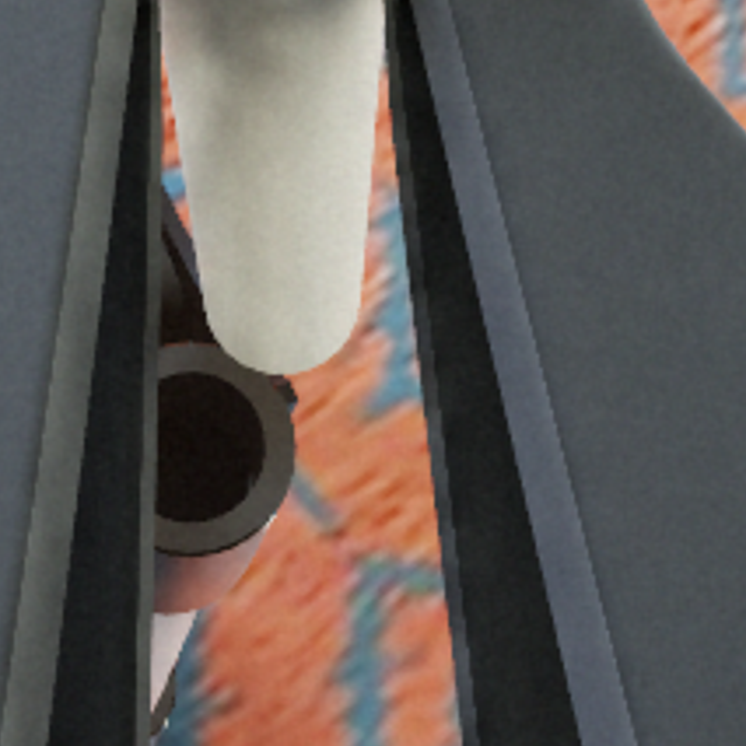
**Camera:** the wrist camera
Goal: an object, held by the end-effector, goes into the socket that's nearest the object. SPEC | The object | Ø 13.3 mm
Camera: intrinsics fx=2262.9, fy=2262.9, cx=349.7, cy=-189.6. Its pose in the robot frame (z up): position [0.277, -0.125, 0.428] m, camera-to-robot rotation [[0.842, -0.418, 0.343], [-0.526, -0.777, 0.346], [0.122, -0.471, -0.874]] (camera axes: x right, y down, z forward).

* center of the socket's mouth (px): x=191, y=446
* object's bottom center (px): x=282, y=296
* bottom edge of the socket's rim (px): x=188, y=523
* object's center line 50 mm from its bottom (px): x=274, y=103
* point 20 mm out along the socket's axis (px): x=205, y=392
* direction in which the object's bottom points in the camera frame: [-0.02, 0.45, 0.89]
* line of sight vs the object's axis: 14°
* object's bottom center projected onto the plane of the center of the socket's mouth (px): x=261, y=356
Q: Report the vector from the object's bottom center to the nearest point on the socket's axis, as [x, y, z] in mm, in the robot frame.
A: [-9.8, -3.8, 0.0]
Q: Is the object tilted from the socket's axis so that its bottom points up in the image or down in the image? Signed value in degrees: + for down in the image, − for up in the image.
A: -2
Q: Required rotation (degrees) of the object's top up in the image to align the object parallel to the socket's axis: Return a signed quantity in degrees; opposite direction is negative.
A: +2
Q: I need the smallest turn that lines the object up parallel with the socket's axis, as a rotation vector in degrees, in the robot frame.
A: [2, 6, 0]
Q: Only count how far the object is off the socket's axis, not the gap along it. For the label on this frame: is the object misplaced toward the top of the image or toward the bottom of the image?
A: Top
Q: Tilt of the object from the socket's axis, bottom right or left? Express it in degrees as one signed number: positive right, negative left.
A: +6
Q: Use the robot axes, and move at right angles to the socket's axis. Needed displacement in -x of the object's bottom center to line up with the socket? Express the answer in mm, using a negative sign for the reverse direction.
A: +9.8
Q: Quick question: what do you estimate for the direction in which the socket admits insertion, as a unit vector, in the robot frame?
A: [0.00, 0.00, -1.00]
